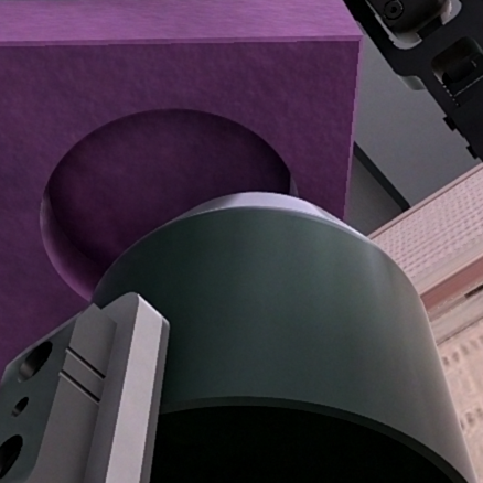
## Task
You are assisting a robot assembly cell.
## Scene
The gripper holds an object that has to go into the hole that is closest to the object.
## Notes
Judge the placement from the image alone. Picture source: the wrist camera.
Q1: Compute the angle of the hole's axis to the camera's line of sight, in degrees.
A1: 35°

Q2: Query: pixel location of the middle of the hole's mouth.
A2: x=172, y=223

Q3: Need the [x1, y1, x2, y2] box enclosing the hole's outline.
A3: [41, 108, 300, 322]

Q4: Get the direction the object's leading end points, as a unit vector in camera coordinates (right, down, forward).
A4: [0.03, -0.50, 0.87]

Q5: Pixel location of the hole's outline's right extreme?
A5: x=300, y=210

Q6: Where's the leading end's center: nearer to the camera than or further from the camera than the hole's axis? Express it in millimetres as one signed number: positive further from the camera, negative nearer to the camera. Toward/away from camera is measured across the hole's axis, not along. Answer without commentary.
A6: -3

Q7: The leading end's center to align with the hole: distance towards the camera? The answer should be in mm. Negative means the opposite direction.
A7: -3

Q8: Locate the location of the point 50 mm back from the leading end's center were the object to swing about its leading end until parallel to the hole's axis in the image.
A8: x=288, y=457

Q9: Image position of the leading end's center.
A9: x=258, y=279

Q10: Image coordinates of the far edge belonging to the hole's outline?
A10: x=184, y=322

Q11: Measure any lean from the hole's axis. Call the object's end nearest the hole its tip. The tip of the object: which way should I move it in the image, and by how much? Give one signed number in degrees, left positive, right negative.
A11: 7°

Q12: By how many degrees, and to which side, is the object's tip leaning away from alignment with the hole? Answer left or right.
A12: 7 degrees, right

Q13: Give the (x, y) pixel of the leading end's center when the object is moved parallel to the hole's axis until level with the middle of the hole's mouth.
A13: x=245, y=207

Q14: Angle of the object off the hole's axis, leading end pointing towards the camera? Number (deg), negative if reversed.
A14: 1
